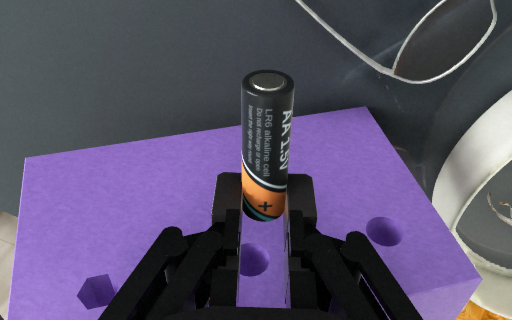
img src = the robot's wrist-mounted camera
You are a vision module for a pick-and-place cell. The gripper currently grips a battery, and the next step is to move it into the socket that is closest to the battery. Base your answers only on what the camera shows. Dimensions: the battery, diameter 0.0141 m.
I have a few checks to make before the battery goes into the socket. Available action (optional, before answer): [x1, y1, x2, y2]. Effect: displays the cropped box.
[80, 10, 380, 310]
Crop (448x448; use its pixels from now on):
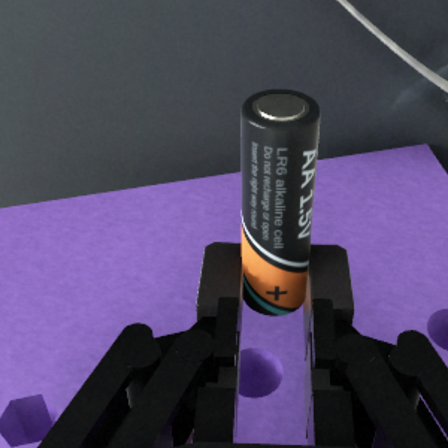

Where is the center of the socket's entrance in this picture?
[253, 372]

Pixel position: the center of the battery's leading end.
[273, 298]

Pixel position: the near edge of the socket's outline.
[252, 398]

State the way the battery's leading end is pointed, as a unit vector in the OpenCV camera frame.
[-0.02, 0.77, 0.64]

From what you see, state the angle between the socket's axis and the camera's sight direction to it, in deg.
33

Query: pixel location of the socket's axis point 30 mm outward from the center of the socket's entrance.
[255, 297]

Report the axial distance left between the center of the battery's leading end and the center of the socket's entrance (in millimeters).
33.7

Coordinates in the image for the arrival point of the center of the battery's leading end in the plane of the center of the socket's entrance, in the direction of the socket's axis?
[269, 383]

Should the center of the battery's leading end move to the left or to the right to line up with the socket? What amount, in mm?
4.0 mm left

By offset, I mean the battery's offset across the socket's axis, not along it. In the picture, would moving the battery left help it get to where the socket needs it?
Yes

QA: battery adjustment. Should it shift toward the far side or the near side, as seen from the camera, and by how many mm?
Far side, 3.0 mm

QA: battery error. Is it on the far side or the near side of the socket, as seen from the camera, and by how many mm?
Near side, 3.0 mm

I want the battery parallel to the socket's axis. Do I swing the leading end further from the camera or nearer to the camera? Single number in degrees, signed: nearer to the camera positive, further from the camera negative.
-5
